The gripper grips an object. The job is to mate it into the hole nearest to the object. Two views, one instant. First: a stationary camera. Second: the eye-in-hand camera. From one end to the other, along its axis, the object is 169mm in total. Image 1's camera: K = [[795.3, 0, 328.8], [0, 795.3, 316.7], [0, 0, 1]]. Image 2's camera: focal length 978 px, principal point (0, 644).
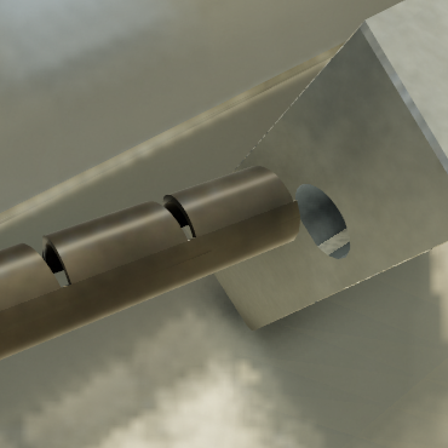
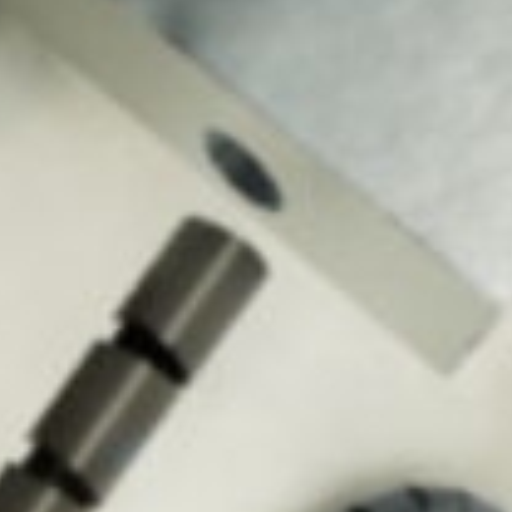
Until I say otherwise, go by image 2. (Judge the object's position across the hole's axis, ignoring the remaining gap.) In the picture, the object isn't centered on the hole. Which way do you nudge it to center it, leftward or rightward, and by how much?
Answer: Leftward, 4.0 mm
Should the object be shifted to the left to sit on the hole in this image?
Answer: Yes
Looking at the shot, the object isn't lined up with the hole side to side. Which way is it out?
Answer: Right
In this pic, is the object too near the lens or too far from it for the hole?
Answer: Too near
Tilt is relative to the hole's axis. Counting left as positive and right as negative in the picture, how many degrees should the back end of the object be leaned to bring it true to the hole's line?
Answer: 6°
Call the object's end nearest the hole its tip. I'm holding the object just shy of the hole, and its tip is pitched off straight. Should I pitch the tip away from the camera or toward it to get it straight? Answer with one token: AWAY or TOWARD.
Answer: TOWARD
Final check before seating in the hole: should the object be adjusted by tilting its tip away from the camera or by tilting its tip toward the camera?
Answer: It should be adjusted by tilting its tip 10° toward the camera.
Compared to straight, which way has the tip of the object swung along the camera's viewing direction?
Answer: Away from the camera
